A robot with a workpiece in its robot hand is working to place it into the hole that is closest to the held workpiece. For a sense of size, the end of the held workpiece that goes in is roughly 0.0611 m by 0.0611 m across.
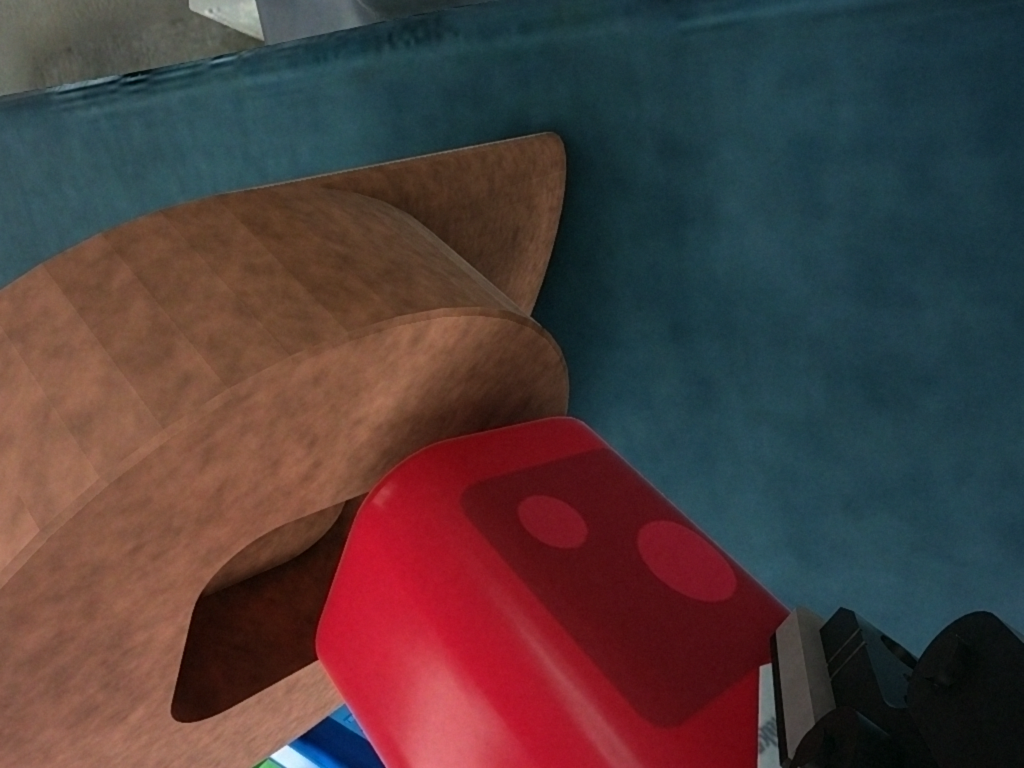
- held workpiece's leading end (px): (450, 529)
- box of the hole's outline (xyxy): [161, 453, 468, 746]
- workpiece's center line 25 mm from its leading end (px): (522, 615)
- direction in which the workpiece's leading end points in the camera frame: [-0.62, -0.58, 0.53]
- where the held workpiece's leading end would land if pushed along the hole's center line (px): (420, 496)
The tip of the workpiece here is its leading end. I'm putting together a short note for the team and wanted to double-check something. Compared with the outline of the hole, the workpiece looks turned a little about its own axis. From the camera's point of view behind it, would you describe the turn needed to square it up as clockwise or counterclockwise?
Counterclockwise
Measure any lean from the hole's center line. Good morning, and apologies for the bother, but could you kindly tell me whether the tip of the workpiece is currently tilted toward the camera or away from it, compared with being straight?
Away
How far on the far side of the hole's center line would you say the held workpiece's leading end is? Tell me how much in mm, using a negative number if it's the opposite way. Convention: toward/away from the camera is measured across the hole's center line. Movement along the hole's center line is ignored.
-5.3
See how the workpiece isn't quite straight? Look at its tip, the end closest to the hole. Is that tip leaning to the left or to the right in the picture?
Right
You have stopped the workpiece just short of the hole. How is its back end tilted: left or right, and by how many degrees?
Left, 2°
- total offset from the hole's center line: 29.9 mm
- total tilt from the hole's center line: 7°
